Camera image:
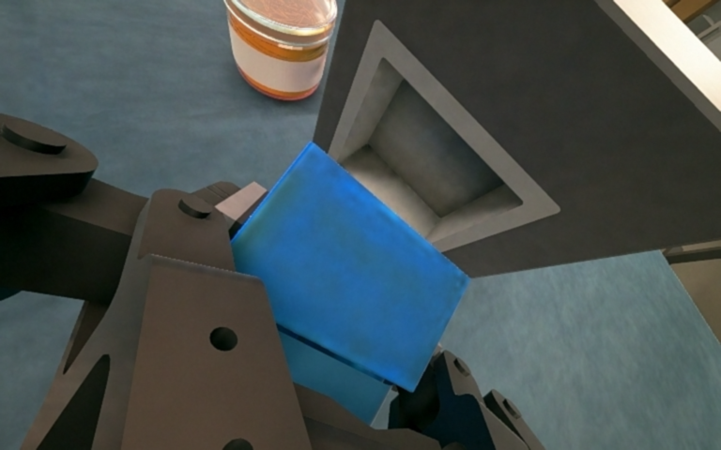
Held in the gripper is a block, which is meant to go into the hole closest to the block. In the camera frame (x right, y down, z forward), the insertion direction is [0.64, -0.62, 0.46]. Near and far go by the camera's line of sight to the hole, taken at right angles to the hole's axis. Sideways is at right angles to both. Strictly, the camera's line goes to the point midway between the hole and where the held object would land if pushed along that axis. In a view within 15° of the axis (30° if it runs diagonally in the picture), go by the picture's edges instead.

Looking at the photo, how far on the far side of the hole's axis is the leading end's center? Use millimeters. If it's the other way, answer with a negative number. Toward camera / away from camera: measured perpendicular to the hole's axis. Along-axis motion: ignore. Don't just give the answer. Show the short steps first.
Leading end at [359, 220], hole at [403, 179]
Gap along the axis ≈ 31.1 mm
Pushed straight in, it lands at [403, 178]
Its miss has a component of 0.9 px towards the camera
Scale that way ≈ 1.54 px/mm
Offset = 0.9 / 1.54 = 0.6 mm
Answer: -0.6
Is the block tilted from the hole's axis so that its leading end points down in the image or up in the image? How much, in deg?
13 degrees up
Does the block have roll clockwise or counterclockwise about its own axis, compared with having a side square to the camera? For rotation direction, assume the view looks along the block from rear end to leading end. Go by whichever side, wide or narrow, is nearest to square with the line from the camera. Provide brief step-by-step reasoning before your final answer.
Across its leading end, its midline runs from [291, 167] to [412, 263]
Square to the camera, that would run from [292, 176] to [425, 265]
So it's rolled about 20° clockwise
Answer: Clockwise
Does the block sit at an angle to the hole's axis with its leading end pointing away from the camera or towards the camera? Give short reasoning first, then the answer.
If it were straight, the block would be seen about 62° from end-on
It's seen about 77° from end-on
Its rear end leans 77 - 62 = 15° away from the camera, so its leading end points towards the camera
Answer: Towards
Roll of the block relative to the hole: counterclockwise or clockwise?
Clockwise
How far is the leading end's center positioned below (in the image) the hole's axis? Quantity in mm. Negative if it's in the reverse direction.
-0.1
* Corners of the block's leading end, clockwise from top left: [311, 140], [472, 280], [378, 253], [282, 180]
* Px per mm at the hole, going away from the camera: 1.5
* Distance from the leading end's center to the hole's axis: 0.6 mm
